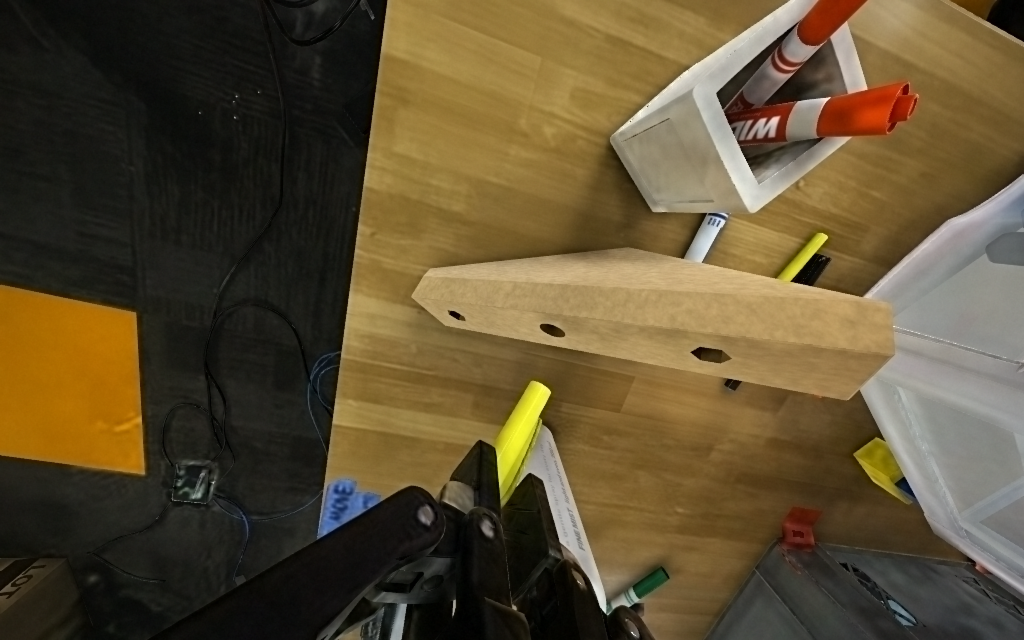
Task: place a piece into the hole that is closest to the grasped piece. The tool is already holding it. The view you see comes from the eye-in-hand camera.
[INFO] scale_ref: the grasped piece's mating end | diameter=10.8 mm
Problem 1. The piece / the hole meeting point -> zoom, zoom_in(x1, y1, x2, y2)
zoom_in(430, 240, 660, 470)
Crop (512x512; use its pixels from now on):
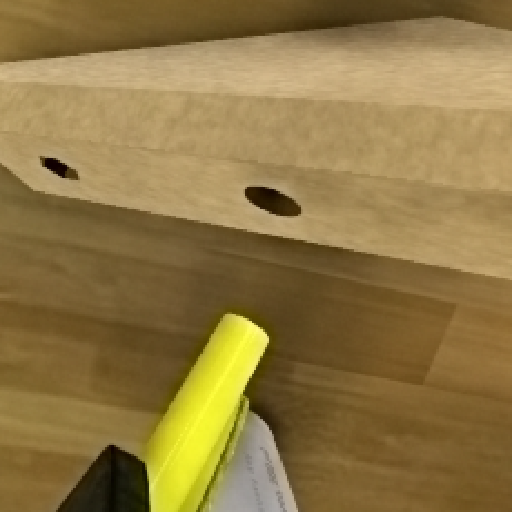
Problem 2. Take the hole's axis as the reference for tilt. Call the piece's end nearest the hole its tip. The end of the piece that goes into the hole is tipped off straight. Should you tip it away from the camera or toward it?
toward
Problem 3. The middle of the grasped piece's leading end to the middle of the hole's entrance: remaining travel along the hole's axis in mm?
31 mm
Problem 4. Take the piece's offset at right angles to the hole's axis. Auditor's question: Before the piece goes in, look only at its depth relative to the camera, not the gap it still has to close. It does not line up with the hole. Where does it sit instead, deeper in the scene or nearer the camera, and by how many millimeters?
Nearer the camera, 6 mm
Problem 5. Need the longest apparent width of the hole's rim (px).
61
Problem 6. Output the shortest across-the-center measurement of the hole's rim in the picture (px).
23
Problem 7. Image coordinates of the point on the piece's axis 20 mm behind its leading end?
(199, 413)
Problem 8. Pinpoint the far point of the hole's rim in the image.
(268, 212)
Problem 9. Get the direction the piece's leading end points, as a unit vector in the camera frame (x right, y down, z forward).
[0.51, -0.76, 0.41]
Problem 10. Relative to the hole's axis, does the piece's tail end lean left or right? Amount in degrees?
8° left
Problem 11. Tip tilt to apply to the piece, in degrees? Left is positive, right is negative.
+8°
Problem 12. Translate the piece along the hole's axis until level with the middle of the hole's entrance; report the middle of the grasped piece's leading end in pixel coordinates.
(295, 199)
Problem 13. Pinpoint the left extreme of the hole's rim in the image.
(244, 191)
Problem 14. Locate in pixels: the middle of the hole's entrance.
(272, 201)
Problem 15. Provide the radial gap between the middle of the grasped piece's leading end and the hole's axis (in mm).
8
